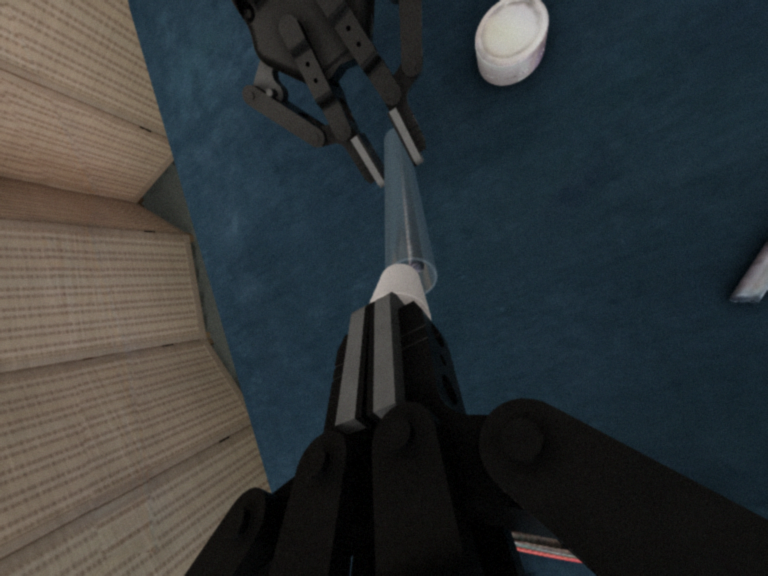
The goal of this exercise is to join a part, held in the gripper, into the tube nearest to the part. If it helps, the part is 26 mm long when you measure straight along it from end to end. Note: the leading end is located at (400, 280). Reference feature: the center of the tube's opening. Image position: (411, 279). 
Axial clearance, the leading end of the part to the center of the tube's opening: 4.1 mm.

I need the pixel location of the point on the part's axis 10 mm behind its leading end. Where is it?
(399, 294)

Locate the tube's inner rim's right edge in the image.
(434, 277)

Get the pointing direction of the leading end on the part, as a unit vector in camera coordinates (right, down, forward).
[0.08, -0.52, 0.85]

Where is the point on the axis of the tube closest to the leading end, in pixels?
(412, 286)

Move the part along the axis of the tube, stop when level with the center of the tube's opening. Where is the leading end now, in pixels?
(399, 273)

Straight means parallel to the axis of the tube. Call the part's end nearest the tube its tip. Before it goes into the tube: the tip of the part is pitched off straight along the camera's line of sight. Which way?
Away from the lens

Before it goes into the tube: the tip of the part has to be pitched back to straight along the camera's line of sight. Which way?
Toward the lens

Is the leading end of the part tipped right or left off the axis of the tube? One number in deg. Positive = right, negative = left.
+3

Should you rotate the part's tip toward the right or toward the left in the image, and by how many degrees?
Toward the left, 3°

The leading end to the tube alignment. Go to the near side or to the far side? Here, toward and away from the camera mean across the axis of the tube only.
Far side

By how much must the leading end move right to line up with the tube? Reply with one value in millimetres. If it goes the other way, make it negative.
+4

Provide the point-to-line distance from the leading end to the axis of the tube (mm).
6
